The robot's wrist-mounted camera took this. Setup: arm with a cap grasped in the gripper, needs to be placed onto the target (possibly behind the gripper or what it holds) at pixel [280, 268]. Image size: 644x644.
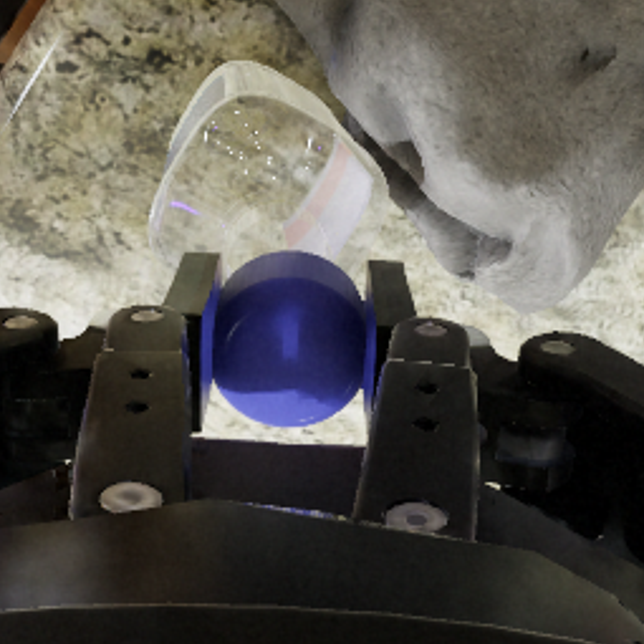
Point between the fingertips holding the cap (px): [291, 302]
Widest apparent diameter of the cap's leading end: 154 px
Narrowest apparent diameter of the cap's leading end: 141 px
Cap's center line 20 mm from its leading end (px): [288, 363]
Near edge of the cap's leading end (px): [275, 251]
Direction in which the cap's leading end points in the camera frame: [0.05, -0.20, 0.98]
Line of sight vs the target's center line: 18.6 deg
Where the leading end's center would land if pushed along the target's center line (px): [280, 275]
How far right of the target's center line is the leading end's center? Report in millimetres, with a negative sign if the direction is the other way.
-0.3
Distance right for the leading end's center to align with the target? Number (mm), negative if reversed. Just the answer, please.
0.3
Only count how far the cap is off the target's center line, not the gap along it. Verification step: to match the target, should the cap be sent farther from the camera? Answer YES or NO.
NO
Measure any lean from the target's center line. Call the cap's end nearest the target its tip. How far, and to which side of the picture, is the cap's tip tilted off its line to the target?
4.5° to the right
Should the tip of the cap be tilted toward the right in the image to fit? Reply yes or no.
no
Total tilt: 4.7 deg
